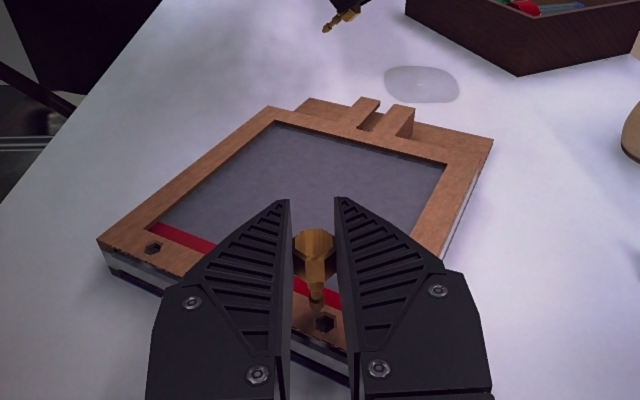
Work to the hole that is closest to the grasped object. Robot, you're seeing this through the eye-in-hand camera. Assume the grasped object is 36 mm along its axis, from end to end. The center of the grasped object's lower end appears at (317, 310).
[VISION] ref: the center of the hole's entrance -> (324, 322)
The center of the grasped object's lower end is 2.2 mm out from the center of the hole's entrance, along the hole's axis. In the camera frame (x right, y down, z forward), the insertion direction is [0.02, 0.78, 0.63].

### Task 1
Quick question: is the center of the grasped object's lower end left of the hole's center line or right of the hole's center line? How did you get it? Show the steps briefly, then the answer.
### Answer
Bottom at (317, 310), hole at (324, 322)
Gap along the axis ≈ 2.2 mm
Pushed straight in, it lands at (317, 313)
Its miss has a component of 7.3 px left
Scale that way ≈ 2.61 px/mm
Offset = 7.3 / 2.61 = 2.8 mm
Answer: Left
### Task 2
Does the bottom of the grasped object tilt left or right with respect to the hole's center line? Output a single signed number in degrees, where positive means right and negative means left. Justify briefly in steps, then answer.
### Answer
Bottom at (317, 310)
30 mm back along its center line: (314, 255)
If it were straight, that would be at (315, 255)
The difference has a component of 0.9 px left
At about 2.92 px/mm, that's 0.9 / 2.92 = 0.3 mm
Its top leans asin(0.3 / 30) = 1° that way, so its bottom points right
Answer: 1
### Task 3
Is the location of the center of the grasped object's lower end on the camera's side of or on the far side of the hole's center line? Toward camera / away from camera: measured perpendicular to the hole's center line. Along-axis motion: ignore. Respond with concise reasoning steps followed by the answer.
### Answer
Bottom at (317, 310), hole at (324, 322)
Gap along the axis ≈ 2.2 mm
Pushed straight in, it lands at (317, 313)
Its miss has a component of 8.5 px away from the camera
Scale that way ≈ 2.17 px/mm
Offset = 8.5 / 2.17 = 3.9 mm
Answer: Far side
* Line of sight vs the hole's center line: 36°
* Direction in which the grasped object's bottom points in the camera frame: [0.03, 0.78, 0.63]
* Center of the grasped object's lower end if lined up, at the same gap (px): (324, 318)
